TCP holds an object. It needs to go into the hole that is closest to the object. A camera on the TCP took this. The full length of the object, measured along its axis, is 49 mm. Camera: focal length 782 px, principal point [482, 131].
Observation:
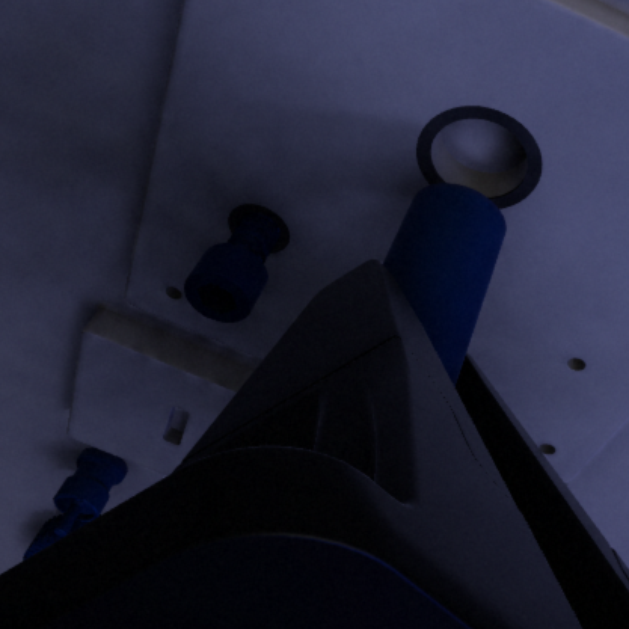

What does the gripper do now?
Swing the object's rear end 4 degrees right and 8 degrees to the near side, pivoting on its leading end. Shift the object 3.2 mm to the near side. Then slide it straight in.
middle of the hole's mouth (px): [478, 160]
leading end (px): [459, 216]
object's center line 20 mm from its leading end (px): [419, 316]
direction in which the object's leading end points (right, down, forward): [0.26, -0.64, 0.72]
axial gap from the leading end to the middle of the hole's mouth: 11.8 mm
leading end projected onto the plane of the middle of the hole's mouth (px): [472, 173]
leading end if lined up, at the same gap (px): [465, 203]
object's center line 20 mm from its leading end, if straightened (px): [431, 306]
